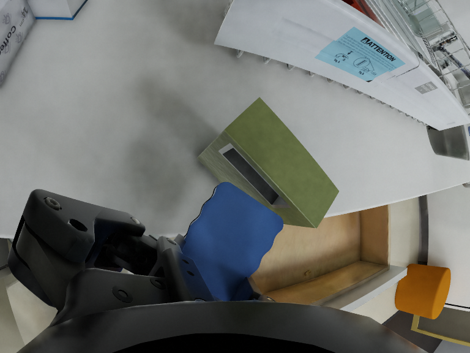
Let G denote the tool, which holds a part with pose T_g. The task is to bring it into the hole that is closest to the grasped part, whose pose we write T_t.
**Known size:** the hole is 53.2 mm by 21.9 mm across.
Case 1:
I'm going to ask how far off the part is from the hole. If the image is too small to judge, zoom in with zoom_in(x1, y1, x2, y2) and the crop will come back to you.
zoom_in(110, 110, 350, 350)
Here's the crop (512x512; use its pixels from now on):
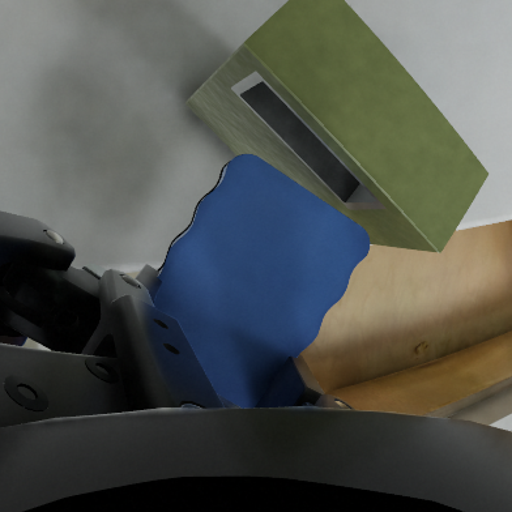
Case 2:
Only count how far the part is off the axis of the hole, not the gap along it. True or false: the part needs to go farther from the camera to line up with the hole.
False
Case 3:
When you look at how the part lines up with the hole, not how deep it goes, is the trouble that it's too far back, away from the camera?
Yes
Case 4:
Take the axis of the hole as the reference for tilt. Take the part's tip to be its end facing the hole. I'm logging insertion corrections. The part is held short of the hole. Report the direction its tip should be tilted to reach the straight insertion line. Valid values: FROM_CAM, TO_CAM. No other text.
FROM_CAM
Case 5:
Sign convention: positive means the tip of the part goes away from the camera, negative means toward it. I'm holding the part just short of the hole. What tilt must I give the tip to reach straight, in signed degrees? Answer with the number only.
7.7
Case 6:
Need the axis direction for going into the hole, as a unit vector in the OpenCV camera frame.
[0.63, -0.70, 0.32]
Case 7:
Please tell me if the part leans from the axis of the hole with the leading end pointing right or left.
left
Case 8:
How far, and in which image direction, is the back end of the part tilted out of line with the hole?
7.4° to the right
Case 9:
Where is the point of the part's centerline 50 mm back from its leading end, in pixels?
(219, 322)
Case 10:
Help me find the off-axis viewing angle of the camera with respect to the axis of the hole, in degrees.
68.5°
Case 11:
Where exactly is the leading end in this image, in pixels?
(304, 192)
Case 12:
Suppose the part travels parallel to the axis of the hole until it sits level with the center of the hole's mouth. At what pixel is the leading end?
(323, 168)
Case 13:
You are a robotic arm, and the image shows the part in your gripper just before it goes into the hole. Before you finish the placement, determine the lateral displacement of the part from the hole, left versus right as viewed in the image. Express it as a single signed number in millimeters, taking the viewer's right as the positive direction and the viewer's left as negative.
+9 mm
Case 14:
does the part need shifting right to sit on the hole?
no
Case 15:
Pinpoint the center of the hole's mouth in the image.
(307, 147)
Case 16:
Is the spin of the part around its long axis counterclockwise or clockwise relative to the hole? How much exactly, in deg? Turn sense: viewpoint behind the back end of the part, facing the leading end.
counterclockwise, 9.4°
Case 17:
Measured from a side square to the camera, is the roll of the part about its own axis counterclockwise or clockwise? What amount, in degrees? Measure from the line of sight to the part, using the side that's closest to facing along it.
clockwise, 10.5°
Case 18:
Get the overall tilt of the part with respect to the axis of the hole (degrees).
10.6°
